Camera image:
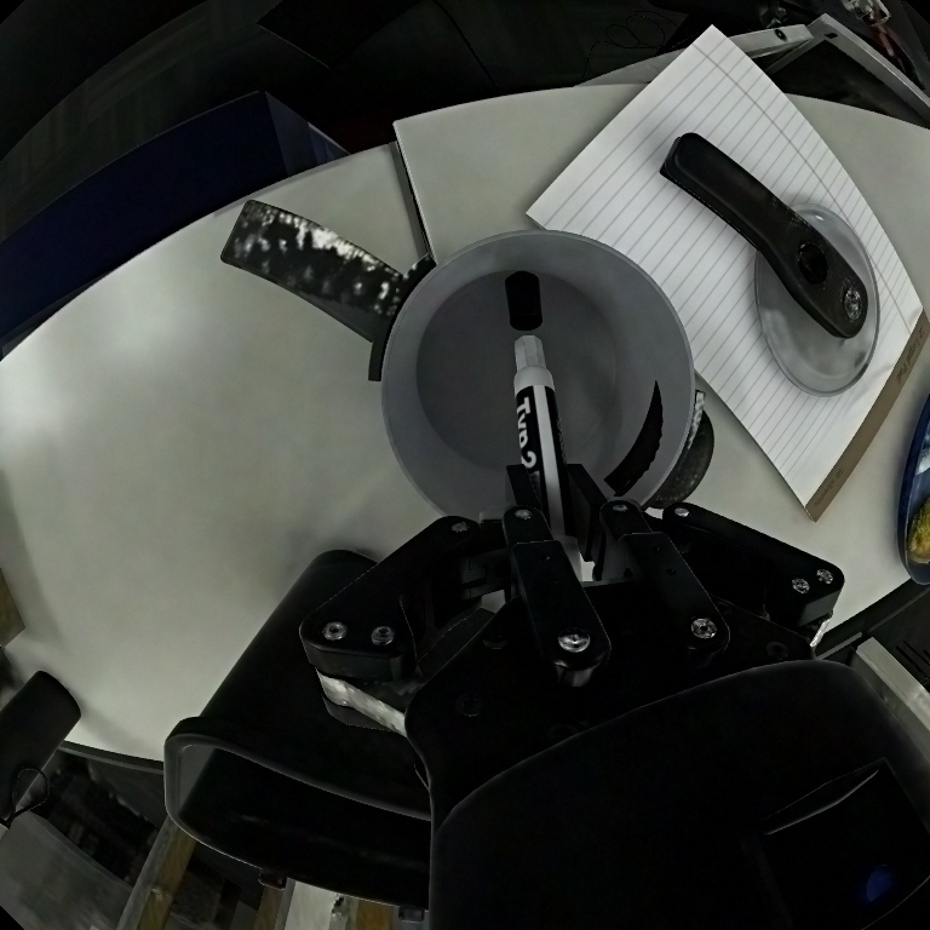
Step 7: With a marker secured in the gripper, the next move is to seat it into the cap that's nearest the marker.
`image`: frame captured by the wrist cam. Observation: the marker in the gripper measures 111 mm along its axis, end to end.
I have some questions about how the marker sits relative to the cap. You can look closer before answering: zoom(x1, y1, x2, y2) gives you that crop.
zoom(420, 260, 590, 430)
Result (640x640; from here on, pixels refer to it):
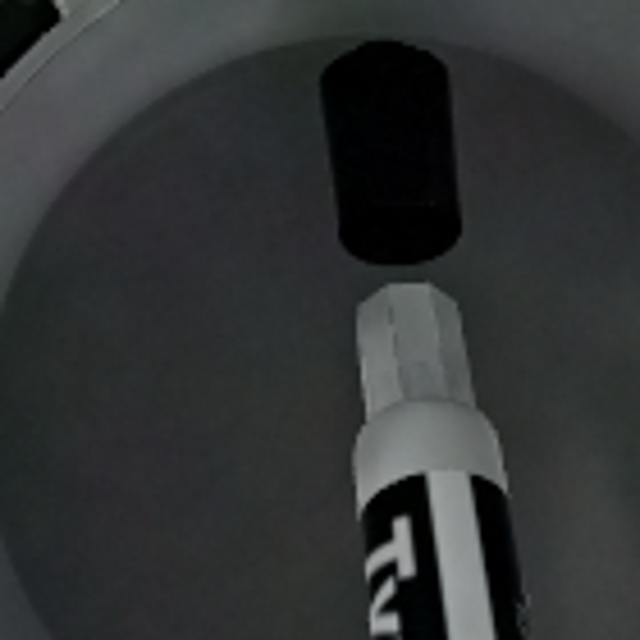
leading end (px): (406, 318)
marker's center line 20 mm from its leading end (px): (425, 444)
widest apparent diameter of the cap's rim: 103 px
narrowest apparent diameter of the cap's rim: 55 px
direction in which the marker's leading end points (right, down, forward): [-0.03, -0.88, 0.46]
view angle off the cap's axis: 57°
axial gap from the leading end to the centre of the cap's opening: 14.6 mm
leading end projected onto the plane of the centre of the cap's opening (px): (395, 219)
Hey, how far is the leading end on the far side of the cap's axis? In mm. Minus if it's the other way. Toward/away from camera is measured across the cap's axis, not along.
-3.7
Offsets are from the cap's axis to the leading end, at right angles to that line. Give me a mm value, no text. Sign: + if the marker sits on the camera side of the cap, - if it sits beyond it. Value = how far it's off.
3.7
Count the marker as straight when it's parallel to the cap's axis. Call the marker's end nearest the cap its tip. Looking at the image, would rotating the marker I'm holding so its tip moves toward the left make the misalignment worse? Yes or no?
Yes
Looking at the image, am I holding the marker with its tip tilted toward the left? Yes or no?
Yes
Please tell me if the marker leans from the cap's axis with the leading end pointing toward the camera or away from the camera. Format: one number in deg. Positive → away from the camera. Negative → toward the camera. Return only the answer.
13
